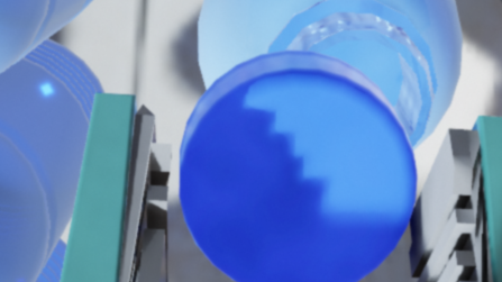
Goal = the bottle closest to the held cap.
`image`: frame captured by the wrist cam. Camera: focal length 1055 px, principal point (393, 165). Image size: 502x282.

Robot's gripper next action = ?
Shift the held cap 12 mm right. Then guide it straight on.
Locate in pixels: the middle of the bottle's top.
(358, 102)
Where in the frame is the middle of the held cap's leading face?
(294, 162)
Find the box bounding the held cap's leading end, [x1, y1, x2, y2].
[180, 50, 405, 268]
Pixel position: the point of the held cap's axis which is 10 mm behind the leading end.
(299, 182)
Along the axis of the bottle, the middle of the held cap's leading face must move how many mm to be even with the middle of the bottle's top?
Can't tell exactly from nearly end-on: roughly 32 to 51 mm. A look from the side would settle it.
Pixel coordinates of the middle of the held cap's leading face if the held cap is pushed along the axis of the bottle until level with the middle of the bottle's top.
(286, 105)
